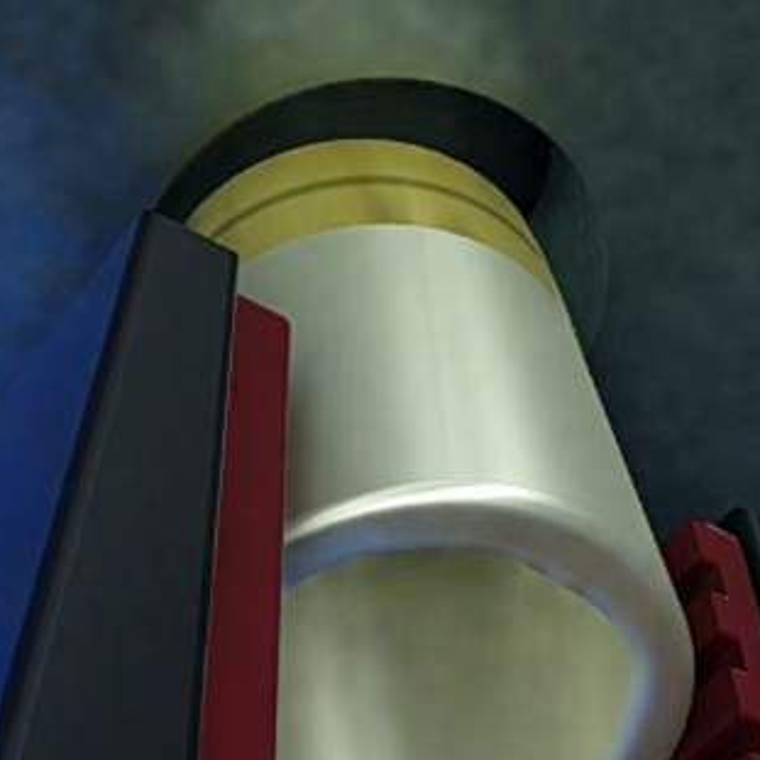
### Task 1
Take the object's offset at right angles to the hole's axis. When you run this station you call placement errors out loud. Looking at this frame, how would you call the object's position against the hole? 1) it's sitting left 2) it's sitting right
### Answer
1
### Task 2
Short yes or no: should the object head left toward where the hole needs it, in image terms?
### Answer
No
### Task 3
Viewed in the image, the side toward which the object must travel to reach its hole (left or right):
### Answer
Right
